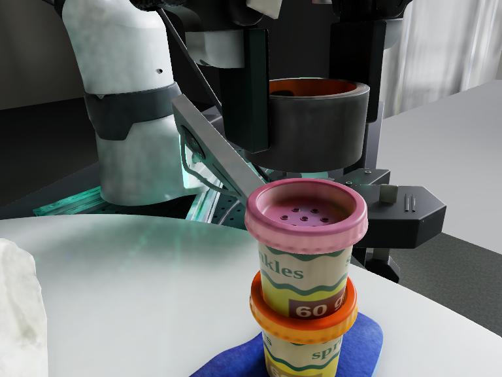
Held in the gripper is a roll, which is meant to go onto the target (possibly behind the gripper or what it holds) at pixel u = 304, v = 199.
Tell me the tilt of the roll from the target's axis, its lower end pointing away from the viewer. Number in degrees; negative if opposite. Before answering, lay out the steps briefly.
If it were straight, the roll would be seen about 71° from end-on
It's seen about 70° from end-on
Its top leans 71 - 70 = 1° toward the viewer, so its lower end points away from the viewer
Answer: 1

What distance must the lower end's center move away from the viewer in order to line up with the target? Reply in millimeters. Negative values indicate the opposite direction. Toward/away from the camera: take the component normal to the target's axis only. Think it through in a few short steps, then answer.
Lower end at (300, 151), target at (304, 199)
Gap along the axis ≈ 20.1 mm
Pushed straight on, it lands at (300, 196)
Its miss has a component of 3.5 px away from the viewer
Scale that way ≈ 1.06 px/mm
Offset = 3.5 / 1.06 = 3.3 mm
Answer: -3.3

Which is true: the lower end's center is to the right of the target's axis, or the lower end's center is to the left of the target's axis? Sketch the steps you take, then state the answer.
Lower end at (300, 151), target at (304, 199)
Gap along the axis ≈ 20.1 mm
Pushed straight on, it lands at (300, 196)
Its miss has a component of 3.6 px to the left
Scale that way ≈ 2.39 px/mm
Offset = 3.6 / 2.39 = 1.5 mm
Answer: left
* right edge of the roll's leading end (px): (361, 152)
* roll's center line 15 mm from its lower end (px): (302, 114)
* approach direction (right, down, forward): [0.06, 0.91, 0.42]
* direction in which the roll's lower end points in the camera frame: [0.04, 0.90, 0.44]
